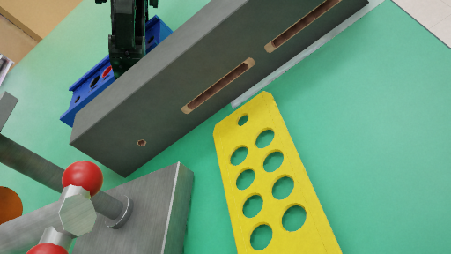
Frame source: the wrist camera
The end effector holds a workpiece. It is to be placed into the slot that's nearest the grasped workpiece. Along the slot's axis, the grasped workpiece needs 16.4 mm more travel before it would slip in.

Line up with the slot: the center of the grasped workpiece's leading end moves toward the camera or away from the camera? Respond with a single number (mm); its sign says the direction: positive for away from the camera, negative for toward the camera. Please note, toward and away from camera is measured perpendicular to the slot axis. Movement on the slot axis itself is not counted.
-12.6
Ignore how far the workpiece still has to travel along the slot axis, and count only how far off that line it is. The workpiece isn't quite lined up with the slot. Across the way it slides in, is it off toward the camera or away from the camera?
away
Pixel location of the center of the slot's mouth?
(217, 86)
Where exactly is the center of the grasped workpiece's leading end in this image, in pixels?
(239, 108)
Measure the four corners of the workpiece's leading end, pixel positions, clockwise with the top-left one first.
(213, 125), (264, 89), (266, 91), (216, 127)
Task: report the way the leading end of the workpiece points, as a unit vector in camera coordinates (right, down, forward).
[-0.16, -0.63, 0.76]
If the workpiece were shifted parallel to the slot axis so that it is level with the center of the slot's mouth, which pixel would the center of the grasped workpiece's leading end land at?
(235, 95)
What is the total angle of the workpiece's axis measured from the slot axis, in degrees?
1°
